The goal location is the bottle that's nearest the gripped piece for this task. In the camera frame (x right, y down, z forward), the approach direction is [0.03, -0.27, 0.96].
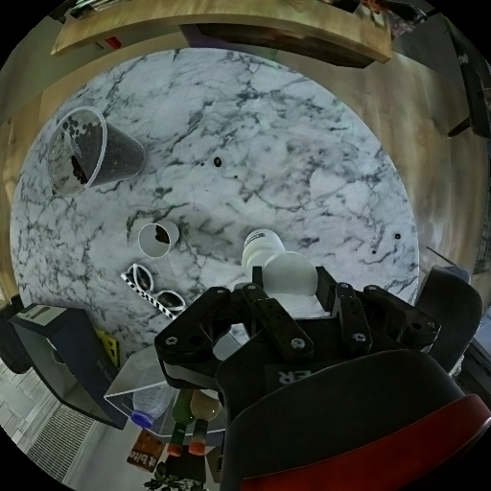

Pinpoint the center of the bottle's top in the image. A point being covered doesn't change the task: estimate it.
(267, 272)
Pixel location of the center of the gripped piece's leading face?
(287, 279)
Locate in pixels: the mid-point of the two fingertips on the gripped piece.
(287, 276)
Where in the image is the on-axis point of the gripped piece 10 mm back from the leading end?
(289, 282)
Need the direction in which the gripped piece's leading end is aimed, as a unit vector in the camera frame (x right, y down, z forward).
[0.03, -0.09, 1.00]
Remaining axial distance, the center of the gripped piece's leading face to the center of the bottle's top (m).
Can't tell exactly from this far: about 0.0170 to 0.0390 m. A closer look would settle it.
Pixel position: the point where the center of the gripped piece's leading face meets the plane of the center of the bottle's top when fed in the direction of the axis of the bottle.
(281, 264)
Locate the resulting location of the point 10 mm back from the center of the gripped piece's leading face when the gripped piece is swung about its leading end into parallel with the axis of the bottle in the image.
(289, 284)
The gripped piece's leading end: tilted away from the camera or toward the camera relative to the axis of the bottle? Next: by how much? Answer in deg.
Away, 10 degrees
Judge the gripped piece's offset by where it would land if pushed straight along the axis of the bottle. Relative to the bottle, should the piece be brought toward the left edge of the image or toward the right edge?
It should be brought toward the left edge.
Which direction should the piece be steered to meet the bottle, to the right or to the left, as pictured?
It should be steered to the left.
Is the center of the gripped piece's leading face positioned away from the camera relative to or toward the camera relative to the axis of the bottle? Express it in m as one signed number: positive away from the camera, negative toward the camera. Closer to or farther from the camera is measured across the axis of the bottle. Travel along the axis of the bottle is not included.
-0.0039
